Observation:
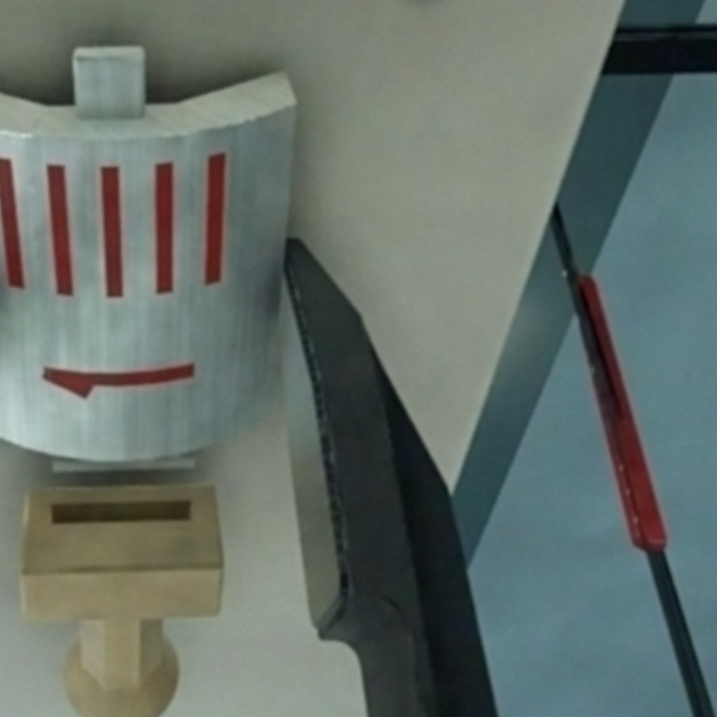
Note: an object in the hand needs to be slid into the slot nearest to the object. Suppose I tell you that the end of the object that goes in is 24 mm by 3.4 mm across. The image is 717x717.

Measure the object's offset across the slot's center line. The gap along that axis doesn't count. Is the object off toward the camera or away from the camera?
away from the camera
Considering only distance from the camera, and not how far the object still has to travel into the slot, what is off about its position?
It is too far from the camera
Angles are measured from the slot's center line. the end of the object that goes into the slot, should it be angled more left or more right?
left
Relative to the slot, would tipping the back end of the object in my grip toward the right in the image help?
Yes
